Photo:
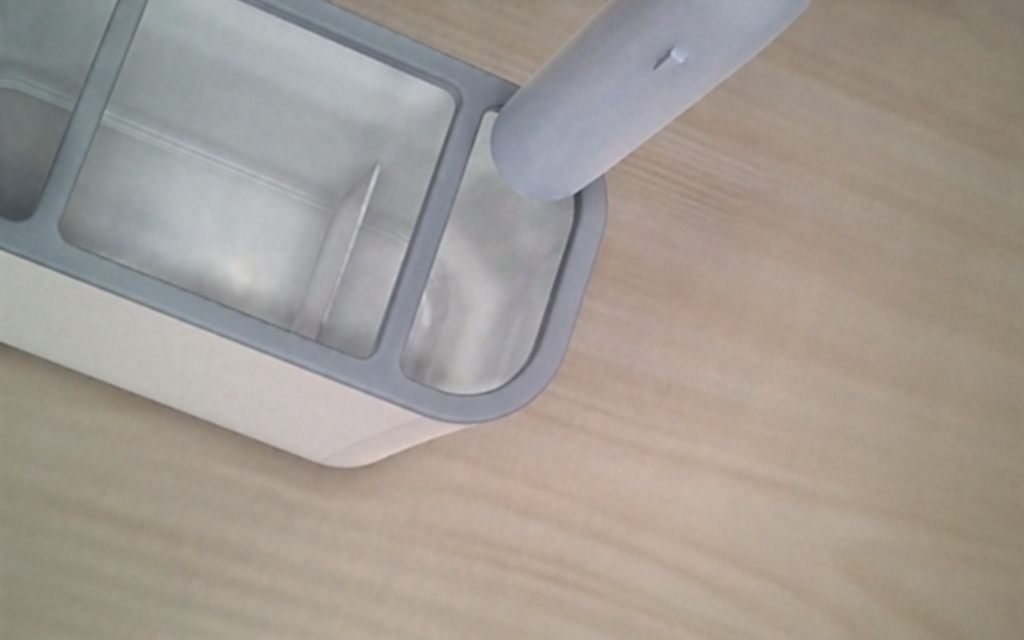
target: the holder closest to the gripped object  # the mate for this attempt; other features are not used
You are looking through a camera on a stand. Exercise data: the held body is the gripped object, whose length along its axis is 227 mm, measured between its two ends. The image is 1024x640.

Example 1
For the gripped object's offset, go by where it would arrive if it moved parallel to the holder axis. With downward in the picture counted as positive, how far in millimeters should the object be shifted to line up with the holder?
+24 mm

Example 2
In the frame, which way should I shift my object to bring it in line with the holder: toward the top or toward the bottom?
bottom

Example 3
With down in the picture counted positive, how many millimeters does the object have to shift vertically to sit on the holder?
24 mm

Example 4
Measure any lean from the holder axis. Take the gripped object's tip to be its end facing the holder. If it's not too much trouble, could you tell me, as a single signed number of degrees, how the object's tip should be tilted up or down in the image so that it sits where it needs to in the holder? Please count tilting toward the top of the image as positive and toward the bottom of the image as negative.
-2°

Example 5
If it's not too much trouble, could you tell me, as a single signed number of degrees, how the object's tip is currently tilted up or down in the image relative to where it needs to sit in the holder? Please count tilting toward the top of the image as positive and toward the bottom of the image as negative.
+2°

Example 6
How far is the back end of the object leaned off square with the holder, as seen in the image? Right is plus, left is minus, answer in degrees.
-5°

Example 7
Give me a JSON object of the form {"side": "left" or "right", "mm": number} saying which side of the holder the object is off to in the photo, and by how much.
{"side": "right", "mm": 7}

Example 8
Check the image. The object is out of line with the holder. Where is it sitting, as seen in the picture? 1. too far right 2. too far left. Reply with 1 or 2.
1
